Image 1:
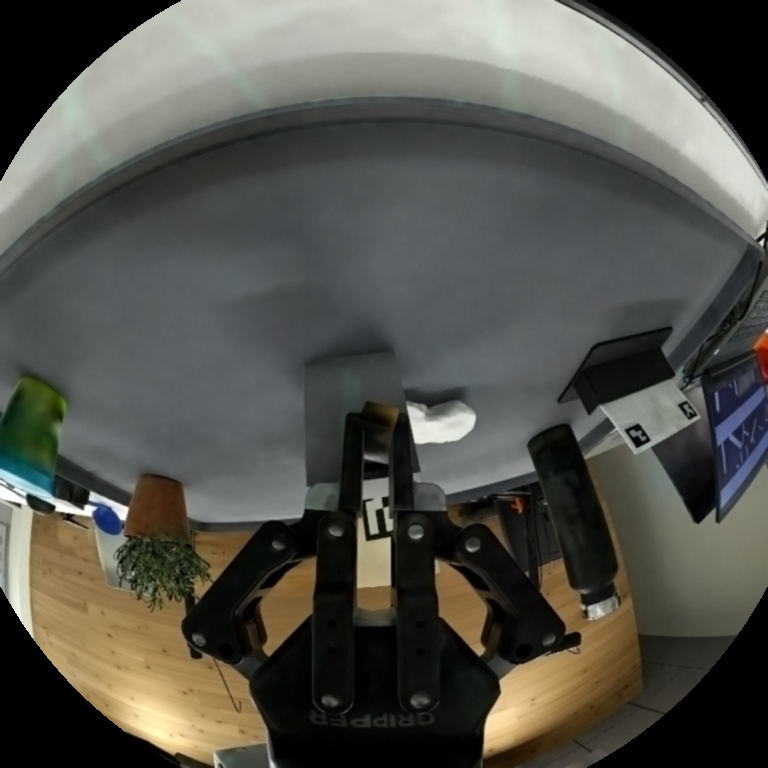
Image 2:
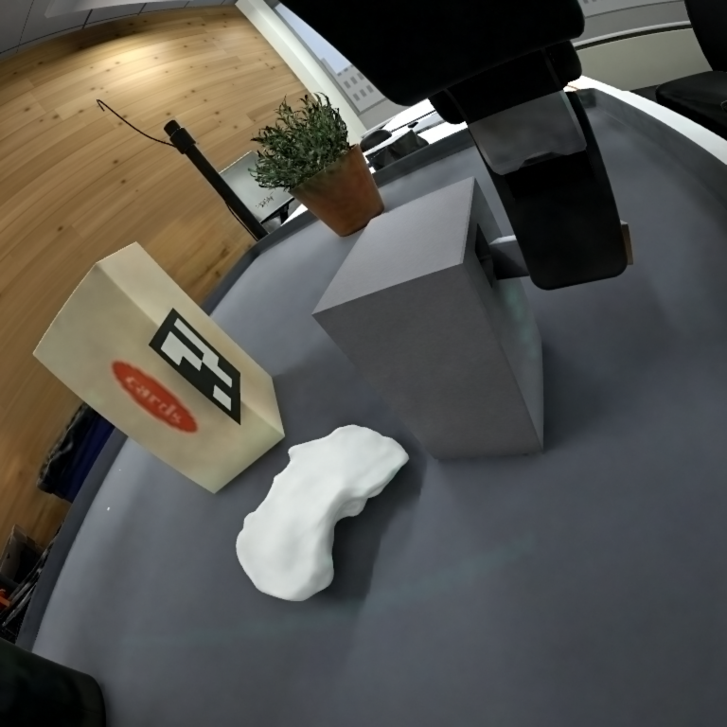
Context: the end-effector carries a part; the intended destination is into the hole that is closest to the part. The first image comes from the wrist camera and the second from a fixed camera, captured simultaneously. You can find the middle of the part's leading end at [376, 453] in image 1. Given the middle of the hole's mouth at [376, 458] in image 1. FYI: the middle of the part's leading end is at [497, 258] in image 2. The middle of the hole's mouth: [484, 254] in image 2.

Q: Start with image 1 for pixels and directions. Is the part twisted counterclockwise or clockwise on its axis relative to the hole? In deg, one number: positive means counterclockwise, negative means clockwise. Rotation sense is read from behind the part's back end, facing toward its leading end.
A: -23
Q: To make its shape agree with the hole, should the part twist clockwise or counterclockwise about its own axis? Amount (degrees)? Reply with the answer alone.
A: 23° counterclockwise
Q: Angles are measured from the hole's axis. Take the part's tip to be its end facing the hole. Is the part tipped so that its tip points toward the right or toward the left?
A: Its tip points toward the left.
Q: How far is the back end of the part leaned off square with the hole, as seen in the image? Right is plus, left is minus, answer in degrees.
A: 4°
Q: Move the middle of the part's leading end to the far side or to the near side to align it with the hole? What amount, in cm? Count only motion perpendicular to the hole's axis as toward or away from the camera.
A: 0.19 cm to the near side
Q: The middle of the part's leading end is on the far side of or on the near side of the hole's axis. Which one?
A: Far side
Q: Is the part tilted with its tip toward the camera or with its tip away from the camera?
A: It's tilted 6° with its tip toward the camera.
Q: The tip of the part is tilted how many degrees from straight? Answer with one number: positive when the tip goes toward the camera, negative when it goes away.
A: +6°
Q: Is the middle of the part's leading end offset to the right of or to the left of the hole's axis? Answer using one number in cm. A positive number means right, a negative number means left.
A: 0.02
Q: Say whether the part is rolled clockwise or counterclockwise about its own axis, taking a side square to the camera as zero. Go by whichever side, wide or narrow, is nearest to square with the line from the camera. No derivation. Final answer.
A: Clockwise
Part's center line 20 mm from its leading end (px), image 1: [378, 430]
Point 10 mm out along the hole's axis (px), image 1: [376, 451]
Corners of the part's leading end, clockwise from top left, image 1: [365, 441], [393, 448], [388, 464], [360, 457]
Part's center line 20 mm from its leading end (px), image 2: [578, 246]
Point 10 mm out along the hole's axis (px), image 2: [523, 242]
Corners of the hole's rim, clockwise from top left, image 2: [477, 221], [493, 256], [492, 289], [474, 251]
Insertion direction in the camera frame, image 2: [-0.79, 0.17, 0.59]
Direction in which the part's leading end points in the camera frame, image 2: [-0.81, 0.05, 0.58]
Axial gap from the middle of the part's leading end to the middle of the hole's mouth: 0.27 cm
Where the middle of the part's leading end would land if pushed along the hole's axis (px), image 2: [487, 260]
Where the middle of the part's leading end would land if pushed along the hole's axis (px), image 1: [377, 455]
